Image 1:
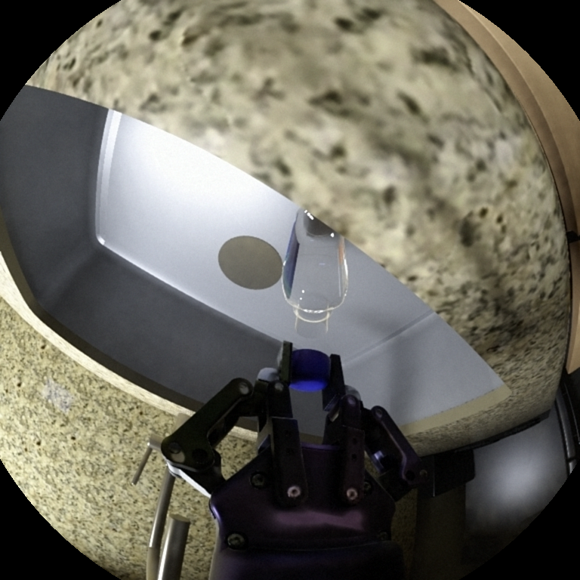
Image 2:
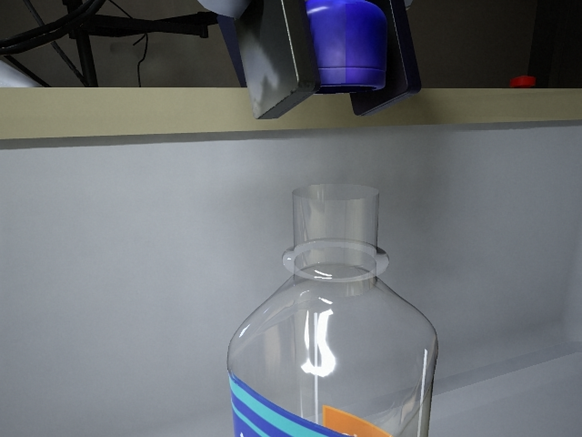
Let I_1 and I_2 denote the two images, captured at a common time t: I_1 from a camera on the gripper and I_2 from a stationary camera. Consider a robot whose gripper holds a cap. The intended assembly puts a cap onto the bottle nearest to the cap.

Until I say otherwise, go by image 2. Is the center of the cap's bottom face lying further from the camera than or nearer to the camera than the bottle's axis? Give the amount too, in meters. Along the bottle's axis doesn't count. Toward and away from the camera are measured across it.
further, 0.0013 m
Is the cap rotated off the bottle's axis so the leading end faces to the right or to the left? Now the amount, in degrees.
0 deg
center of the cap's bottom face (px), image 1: [308, 359]
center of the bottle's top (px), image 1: [312, 311]
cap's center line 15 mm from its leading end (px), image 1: [306, 379]
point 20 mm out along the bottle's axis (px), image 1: [311, 331]
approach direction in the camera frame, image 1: [0.13, -0.69, 0.71]
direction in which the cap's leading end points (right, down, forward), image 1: [0.13, -0.69, 0.71]
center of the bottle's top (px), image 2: [334, 250]
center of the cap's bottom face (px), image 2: [328, 90]
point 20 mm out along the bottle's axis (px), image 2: [335, 186]
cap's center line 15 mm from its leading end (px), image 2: [328, 30]
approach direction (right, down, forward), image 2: [0.03, 0.96, 0.27]
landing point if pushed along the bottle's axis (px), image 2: [327, 248]
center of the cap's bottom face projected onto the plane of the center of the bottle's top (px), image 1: [312, 309]
